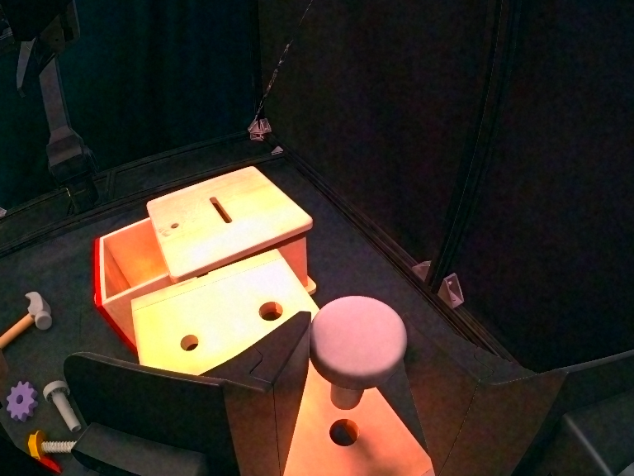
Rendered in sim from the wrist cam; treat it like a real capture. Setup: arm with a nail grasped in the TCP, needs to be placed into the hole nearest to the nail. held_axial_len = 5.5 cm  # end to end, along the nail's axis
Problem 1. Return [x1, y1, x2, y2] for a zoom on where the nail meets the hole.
[270, 330, 400, 460]
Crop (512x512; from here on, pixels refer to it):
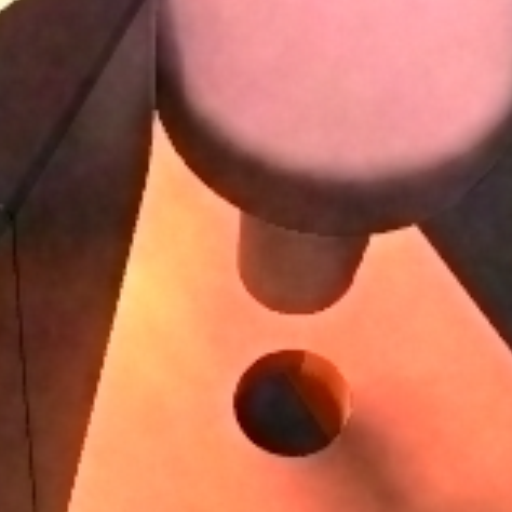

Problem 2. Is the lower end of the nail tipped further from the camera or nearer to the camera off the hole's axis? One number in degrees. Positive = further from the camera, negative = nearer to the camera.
-1.1

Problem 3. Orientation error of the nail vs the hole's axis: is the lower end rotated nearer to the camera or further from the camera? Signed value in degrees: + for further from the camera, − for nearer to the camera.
-1.1

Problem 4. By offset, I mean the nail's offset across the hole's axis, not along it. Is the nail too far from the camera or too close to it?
Too far from the camera, by 9.0 mm.

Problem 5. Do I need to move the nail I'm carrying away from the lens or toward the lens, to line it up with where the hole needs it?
I need to move it toward the lens.

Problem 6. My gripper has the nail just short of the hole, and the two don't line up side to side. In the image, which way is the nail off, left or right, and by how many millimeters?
Left, 3.8 mm

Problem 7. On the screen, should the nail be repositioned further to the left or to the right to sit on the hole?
It should be repositioned further to the right.

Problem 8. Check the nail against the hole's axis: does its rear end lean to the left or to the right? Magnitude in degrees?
Right, 0.3°

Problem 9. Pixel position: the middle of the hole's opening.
(292, 402)

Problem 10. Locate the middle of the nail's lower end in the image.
(296, 262)

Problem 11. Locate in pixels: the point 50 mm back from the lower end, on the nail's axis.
(344, 40)

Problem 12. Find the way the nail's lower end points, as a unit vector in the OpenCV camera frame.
[-0.01, 0.78, 0.63]

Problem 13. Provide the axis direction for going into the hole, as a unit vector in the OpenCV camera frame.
[0.00, 0.77, 0.64]

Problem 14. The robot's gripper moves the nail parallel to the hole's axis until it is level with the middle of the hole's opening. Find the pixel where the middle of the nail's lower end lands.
(280, 338)

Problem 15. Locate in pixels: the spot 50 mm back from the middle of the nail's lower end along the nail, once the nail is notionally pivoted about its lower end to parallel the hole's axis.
(339, 49)
